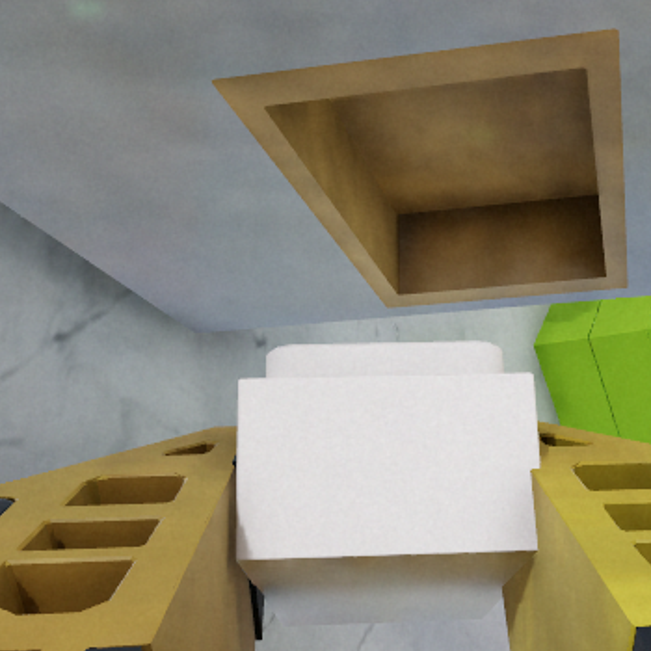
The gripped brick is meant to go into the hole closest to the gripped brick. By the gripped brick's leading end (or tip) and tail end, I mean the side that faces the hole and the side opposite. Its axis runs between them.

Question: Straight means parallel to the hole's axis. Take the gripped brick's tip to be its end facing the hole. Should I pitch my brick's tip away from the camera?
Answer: No.
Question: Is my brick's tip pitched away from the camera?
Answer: Yes.
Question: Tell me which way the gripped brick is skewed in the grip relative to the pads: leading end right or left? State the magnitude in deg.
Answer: 0°
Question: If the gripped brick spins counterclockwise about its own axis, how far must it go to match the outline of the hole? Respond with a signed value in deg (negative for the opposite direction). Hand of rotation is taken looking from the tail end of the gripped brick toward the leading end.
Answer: 14
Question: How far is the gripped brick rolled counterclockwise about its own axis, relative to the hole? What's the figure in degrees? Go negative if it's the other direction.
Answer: -14
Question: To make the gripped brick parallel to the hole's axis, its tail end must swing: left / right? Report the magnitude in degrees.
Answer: 1° left
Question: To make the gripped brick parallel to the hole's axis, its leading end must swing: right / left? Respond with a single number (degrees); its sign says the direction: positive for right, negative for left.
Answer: 1
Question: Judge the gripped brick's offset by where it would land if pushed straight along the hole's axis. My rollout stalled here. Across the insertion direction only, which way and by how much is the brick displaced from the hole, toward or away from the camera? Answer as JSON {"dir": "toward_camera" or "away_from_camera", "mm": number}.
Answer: {"dir": "away_from_camera", "mm": 7.9}
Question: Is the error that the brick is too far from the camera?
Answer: Yes
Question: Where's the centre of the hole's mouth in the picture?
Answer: [469, 208]
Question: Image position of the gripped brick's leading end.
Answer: [382, 418]
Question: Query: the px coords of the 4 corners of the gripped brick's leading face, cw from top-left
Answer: [263, 343], [505, 339], [461, 468], [297, 472]
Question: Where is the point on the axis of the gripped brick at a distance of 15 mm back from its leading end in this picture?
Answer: [385, 527]
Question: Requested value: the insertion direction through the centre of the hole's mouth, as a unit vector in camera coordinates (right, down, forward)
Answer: [-0.03, -0.97, 0.22]
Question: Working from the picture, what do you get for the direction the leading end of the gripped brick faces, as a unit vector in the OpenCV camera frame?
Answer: [-0.04, -0.95, 0.31]
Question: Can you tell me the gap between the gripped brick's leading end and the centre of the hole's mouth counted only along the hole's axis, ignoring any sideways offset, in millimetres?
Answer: 26.8
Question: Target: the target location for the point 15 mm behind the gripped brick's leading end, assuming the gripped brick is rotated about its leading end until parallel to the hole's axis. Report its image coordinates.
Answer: [384, 528]
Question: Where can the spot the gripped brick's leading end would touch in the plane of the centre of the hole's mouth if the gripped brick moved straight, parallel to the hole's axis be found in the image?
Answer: [379, 233]
